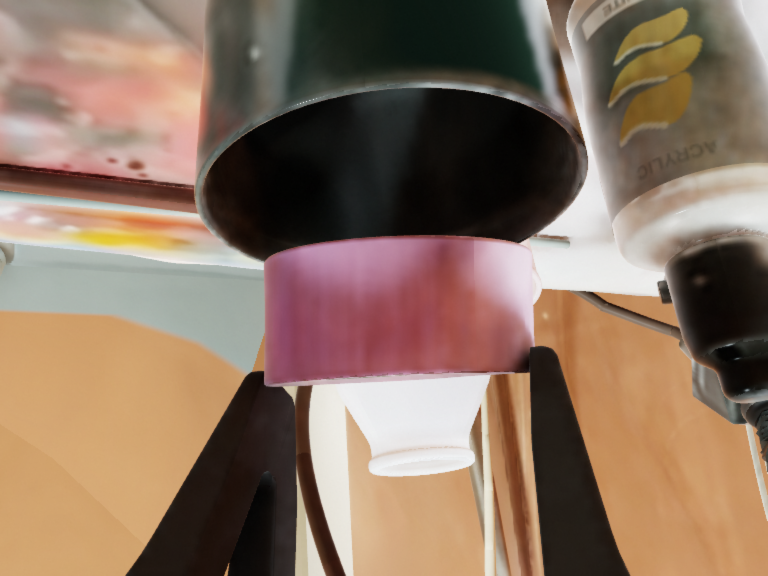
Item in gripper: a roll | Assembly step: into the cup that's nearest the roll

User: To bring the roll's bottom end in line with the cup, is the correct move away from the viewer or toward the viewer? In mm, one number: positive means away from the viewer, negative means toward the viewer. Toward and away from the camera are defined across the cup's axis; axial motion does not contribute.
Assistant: 2.6
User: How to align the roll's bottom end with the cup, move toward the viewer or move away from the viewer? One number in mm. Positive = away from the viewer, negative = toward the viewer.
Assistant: 2.6
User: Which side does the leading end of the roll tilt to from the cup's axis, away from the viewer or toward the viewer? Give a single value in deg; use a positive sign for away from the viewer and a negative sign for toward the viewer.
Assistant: -14
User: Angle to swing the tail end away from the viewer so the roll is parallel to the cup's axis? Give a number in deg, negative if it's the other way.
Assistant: -14
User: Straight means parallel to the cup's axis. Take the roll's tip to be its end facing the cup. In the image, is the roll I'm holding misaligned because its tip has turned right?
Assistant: Yes
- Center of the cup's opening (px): (392, 203)
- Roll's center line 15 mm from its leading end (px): (400, 354)
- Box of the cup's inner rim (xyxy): [202, 88, 581, 276]
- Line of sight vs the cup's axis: 62 degrees
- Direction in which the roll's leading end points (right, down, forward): [-0.04, -0.99, 0.14]
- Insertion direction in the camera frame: [-0.08, -0.93, 0.37]
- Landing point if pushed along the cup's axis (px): (390, 196)
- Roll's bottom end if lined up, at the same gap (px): (399, 267)
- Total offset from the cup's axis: 2.6 mm
